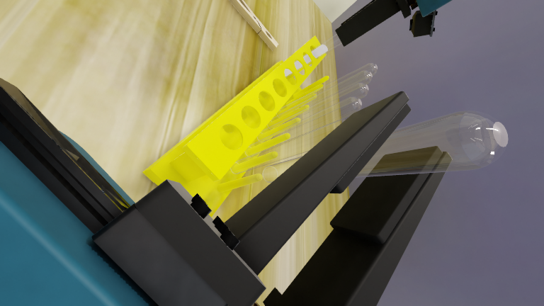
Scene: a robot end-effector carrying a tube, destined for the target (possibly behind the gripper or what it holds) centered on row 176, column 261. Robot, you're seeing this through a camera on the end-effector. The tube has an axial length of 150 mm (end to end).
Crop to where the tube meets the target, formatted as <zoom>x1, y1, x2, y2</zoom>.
<zoom>210, 120, 310, 220</zoom>
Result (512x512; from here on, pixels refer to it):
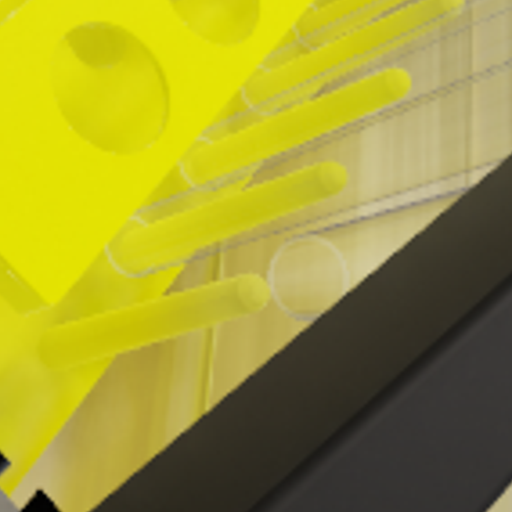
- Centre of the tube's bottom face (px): (308, 277)
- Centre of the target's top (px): (263, 289)
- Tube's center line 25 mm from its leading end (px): (365, 267)
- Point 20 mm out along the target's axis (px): (344, 265)
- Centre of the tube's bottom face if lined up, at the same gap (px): (279, 284)
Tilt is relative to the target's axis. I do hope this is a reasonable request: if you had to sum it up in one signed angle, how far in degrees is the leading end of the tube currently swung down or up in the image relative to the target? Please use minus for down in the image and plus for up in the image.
+2.2°
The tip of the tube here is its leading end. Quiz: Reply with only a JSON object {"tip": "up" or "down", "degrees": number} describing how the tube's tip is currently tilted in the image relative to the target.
{"tip": "up", "degrees": 2.2}
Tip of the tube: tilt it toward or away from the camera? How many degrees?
Toward, 23.8°
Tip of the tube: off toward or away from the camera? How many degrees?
Away, 23.8°
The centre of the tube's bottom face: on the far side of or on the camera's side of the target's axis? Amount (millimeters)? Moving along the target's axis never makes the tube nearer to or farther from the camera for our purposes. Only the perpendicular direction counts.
Far side, 7.0 mm
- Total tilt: 23.9 deg
